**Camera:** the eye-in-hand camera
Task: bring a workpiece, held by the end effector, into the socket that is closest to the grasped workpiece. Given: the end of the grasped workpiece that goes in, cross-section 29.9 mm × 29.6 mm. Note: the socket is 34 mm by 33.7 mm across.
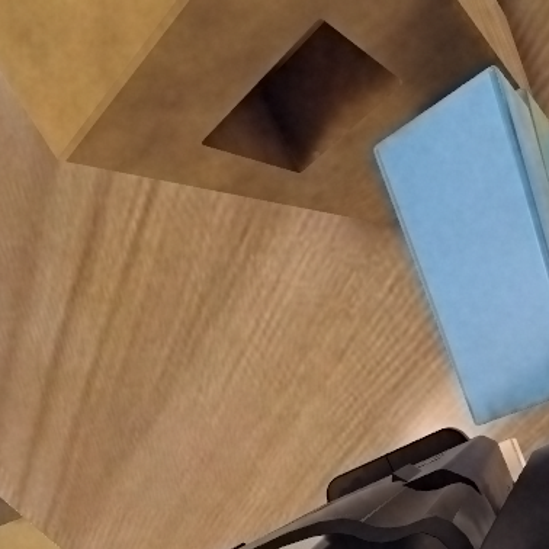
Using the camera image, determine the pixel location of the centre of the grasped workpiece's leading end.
x=462, y=461

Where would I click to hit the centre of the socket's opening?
x=308, y=111

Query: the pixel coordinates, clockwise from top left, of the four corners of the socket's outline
x=319, y=16, x=404, y=82, x=300, y=173, x=199, y=144

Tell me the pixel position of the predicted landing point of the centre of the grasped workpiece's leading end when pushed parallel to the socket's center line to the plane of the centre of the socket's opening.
x=293, y=112

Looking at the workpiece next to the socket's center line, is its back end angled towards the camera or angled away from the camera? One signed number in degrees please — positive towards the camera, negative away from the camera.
9

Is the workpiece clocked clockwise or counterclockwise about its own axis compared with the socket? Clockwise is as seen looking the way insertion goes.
clockwise

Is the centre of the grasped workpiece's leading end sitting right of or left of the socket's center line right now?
left

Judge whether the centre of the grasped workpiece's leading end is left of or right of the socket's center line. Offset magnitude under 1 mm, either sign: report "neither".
left

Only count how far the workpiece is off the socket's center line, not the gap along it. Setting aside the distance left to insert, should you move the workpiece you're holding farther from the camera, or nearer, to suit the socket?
Farther

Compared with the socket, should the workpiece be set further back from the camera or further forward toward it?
Further back

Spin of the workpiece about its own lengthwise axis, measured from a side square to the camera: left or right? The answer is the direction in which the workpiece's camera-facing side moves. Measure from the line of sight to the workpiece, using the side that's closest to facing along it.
left

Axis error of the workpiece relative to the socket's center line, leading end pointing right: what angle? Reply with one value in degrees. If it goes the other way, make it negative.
1

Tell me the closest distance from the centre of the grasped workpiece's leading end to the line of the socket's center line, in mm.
3.5 mm

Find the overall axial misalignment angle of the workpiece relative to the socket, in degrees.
10°
